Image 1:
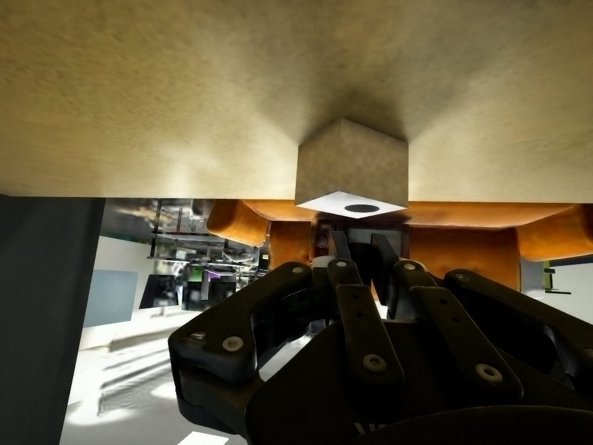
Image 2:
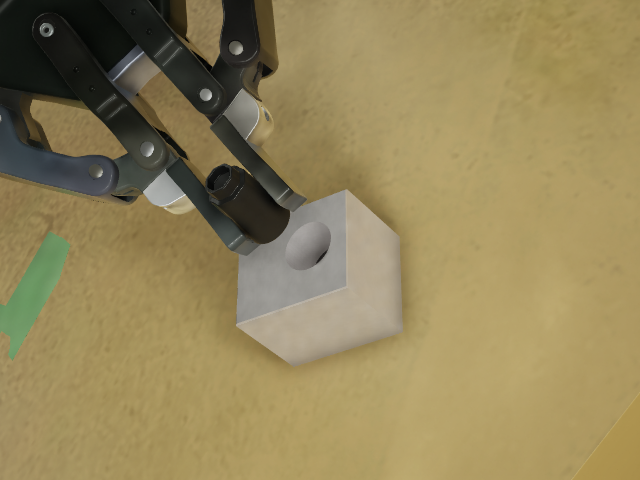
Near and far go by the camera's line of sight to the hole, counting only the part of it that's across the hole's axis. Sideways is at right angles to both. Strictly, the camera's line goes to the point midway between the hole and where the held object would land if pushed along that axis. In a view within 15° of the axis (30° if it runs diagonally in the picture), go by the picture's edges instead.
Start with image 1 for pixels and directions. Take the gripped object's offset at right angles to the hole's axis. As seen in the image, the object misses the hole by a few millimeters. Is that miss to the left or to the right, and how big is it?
To the left, 2.2 mm
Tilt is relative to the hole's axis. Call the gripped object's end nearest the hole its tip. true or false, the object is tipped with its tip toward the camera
false
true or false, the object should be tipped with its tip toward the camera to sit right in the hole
true
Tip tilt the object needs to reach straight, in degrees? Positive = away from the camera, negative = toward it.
-3°
